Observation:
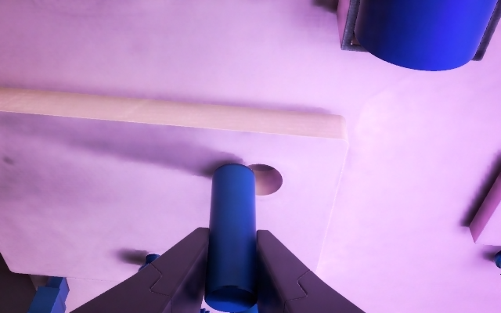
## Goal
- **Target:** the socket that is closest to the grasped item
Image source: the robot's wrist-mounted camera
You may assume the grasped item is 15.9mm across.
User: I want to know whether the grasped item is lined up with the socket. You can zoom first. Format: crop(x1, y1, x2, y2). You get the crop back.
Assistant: crop(110, 90, 330, 310)
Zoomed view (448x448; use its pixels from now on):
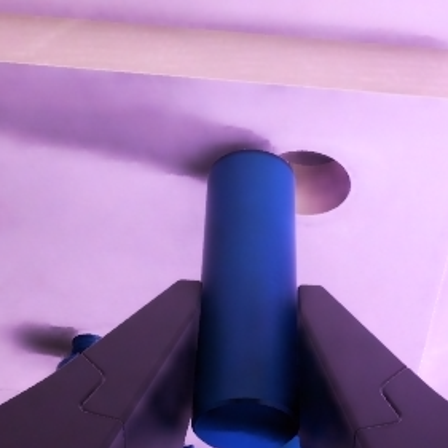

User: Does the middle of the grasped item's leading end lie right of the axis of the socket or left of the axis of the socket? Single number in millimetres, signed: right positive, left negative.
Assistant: -9.8

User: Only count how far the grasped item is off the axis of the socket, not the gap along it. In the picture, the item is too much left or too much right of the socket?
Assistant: Too much left

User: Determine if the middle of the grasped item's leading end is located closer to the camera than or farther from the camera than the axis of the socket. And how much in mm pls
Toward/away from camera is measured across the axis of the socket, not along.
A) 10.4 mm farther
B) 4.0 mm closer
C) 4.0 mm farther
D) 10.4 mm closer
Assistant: B

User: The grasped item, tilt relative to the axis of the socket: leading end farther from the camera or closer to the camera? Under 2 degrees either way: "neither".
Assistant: neither

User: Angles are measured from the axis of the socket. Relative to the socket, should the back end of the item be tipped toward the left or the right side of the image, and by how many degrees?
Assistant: Toward the left side, 5 degrees

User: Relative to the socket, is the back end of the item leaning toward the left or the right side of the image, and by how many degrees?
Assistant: Toward the right side, 5 degrees

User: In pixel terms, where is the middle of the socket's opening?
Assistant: [304, 184]

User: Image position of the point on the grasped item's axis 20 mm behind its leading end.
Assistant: [249, 266]

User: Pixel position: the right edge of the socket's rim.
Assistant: [350, 189]

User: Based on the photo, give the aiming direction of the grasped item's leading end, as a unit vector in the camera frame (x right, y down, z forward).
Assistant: [-0.01, -0.71, 0.71]

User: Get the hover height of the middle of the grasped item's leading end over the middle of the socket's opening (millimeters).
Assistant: 3.6

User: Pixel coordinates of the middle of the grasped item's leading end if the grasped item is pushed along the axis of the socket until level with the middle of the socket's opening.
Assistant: [253, 164]
